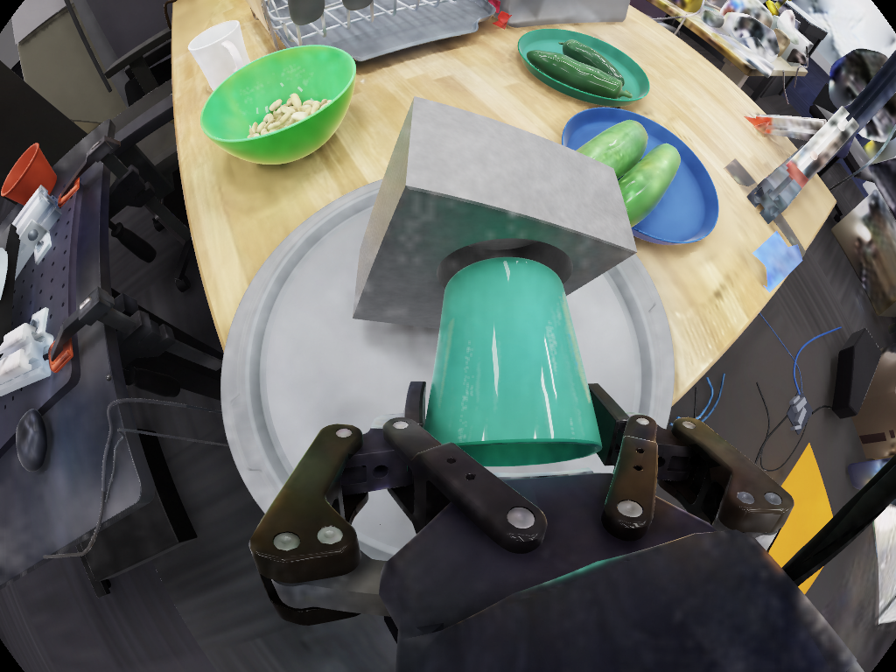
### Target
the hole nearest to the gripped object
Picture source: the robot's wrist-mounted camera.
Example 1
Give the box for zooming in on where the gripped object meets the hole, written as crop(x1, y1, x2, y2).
crop(280, 140, 660, 520)
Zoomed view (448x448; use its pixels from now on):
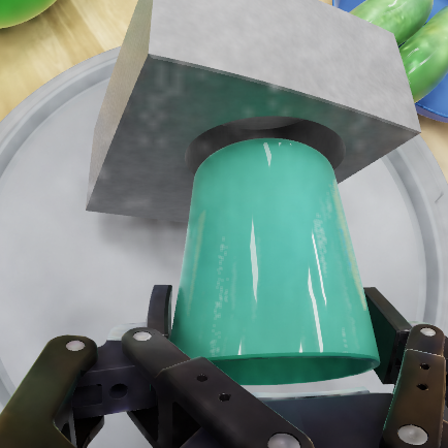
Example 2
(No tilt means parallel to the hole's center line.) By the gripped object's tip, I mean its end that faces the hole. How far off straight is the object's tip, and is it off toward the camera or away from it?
8°, away from the camera
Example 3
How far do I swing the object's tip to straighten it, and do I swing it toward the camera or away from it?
8°, toward the camera
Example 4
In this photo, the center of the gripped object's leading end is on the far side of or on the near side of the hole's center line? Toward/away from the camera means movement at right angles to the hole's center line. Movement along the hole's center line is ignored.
Far side
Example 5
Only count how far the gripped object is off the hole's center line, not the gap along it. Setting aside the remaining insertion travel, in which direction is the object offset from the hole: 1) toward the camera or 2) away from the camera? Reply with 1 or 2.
2
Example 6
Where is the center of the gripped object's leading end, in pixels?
[265, 174]
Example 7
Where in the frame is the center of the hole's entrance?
[265, 159]
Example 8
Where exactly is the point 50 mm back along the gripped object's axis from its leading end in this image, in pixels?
[269, 289]
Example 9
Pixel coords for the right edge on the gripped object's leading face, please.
[330, 171]
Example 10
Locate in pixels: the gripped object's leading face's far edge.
[267, 205]
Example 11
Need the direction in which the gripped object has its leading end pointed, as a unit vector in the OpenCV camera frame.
[0.03, -0.91, 0.42]
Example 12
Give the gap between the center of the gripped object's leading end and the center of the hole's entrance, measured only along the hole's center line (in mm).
4 mm
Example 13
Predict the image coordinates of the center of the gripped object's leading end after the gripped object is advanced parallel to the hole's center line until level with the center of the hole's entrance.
[264, 167]
